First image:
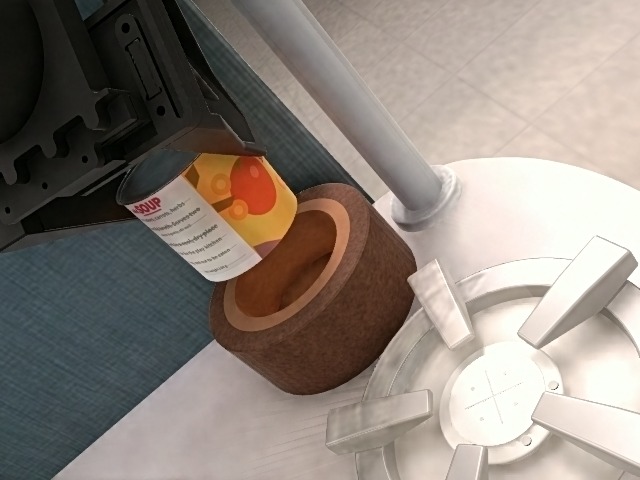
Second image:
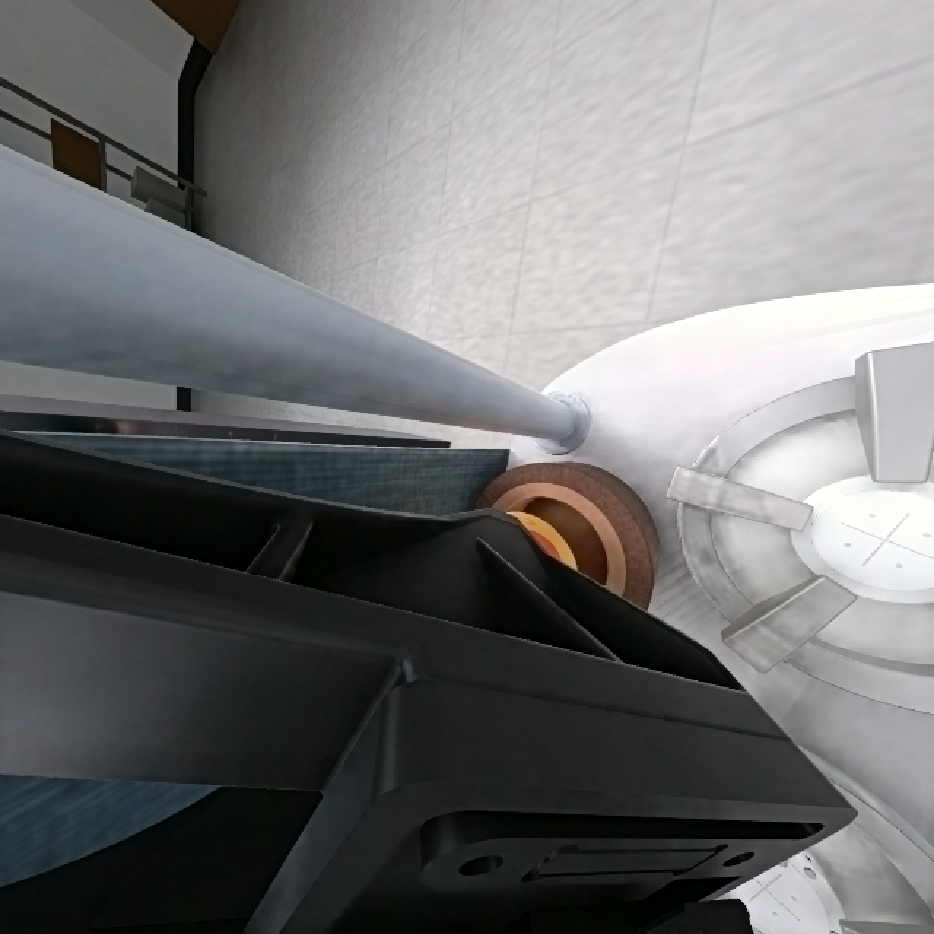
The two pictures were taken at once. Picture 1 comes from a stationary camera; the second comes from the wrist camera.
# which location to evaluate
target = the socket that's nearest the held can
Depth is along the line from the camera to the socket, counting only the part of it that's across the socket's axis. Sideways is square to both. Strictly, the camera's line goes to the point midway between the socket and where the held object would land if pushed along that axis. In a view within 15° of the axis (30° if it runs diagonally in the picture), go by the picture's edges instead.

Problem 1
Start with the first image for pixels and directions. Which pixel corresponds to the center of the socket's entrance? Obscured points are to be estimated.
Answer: [283, 261]

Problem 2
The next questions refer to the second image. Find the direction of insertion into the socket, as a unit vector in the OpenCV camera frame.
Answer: [0.60, -0.03, 0.80]

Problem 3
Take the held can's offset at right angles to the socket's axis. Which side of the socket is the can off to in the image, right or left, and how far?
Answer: Left, 2.5 mm

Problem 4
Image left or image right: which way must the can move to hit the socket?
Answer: Image right

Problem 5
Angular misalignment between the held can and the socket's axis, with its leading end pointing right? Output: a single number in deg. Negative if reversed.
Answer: 2

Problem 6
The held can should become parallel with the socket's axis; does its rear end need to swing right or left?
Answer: Right

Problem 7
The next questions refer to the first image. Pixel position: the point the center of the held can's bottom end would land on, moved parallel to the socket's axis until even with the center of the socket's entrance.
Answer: [279, 262]

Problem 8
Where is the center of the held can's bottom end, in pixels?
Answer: [248, 234]

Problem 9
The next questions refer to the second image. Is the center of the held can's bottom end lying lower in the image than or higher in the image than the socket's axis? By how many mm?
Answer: 1.9 mm lower

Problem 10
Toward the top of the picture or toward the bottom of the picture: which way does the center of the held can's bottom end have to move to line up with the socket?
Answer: Up

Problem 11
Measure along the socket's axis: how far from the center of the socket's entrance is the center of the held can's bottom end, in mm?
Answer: 23.7 mm

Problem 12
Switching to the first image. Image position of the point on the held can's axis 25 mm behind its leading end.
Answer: [214, 198]

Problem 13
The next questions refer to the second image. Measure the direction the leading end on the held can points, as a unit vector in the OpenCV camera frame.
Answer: [0.62, 0.04, 0.78]

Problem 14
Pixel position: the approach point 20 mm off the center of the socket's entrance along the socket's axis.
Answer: [526, 567]

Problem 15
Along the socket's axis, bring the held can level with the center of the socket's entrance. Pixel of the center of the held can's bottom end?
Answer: [538, 558]

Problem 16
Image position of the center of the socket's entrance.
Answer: [542, 556]

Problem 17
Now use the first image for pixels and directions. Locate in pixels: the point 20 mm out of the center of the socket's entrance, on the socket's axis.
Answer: [257, 237]

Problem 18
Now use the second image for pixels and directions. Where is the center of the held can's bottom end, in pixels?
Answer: [518, 572]

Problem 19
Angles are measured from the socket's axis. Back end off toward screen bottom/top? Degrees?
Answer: Toward screen top, 4°

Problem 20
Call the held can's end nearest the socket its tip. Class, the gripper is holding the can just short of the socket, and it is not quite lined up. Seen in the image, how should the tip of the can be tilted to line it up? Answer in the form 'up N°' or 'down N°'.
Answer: up 4°

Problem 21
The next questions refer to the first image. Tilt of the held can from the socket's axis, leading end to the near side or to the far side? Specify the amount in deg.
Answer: 2° to the near side

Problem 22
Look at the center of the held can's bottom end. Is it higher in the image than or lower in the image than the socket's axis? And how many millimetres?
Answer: 1.8 mm lower

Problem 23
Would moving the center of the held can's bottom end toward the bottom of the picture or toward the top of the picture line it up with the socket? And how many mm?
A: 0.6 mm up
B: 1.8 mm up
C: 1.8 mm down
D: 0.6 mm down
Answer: B

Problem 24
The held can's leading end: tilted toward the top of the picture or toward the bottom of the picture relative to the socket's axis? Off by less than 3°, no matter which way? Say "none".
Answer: Down
